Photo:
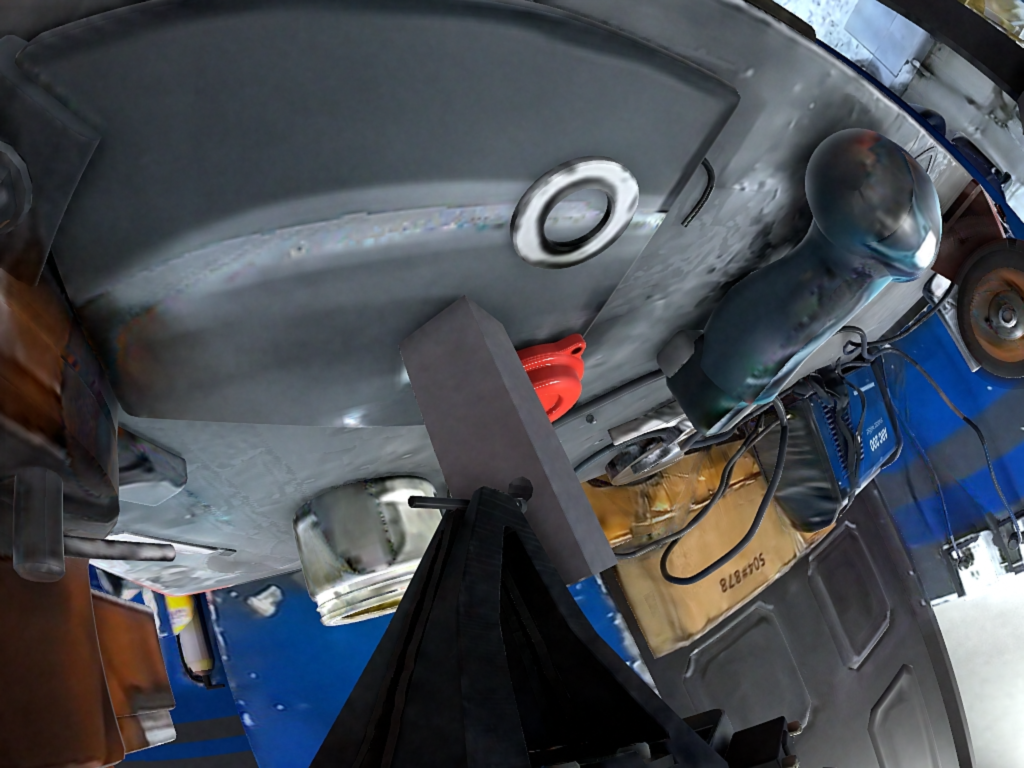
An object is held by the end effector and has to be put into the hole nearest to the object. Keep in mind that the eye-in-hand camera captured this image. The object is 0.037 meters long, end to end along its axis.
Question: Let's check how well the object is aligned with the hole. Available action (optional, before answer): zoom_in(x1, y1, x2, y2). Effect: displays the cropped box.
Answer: zoom_in(430, 450, 590, 610)
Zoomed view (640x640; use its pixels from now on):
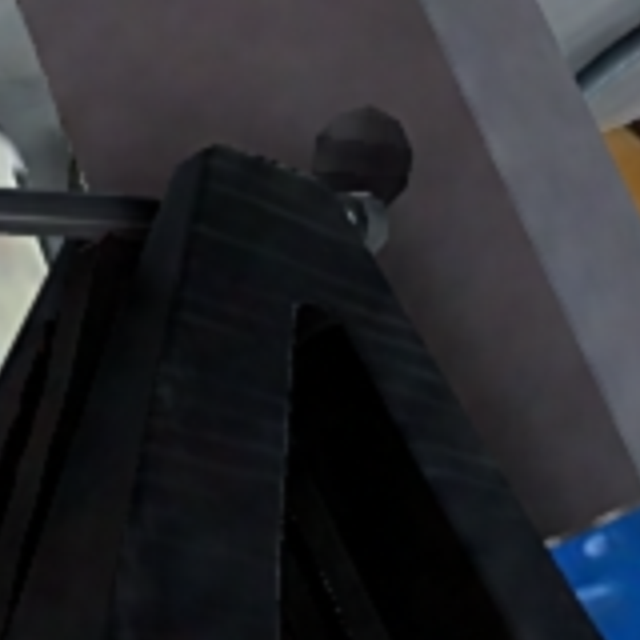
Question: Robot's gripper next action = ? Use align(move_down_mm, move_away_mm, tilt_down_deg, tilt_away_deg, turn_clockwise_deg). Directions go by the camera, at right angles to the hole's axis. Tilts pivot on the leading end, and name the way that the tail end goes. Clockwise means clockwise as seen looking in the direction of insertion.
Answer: align(-4.2, 1.8, -1, -12, 0)
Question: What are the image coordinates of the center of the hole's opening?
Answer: [361, 161]
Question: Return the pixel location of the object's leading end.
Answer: [366, 224]
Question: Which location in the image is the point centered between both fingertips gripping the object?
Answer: [203, 225]
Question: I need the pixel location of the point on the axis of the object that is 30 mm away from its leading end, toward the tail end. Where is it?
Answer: [23, 212]
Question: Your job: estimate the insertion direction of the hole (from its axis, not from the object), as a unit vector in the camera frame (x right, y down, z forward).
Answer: [0.44, 0.25, 0.86]
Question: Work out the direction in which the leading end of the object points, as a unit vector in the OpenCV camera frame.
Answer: [0.62, 0.22, 0.75]
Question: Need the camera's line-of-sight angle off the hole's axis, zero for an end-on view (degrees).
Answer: 25°
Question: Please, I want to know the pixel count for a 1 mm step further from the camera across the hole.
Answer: 13.5
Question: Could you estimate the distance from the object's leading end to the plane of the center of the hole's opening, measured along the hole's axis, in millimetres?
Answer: 2.4 mm
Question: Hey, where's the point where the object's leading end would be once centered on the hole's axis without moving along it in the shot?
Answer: [346, 159]
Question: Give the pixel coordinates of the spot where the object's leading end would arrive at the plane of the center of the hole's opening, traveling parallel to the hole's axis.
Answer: [381, 225]
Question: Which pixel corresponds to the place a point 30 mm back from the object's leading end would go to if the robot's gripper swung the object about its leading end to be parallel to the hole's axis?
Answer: [116, 214]
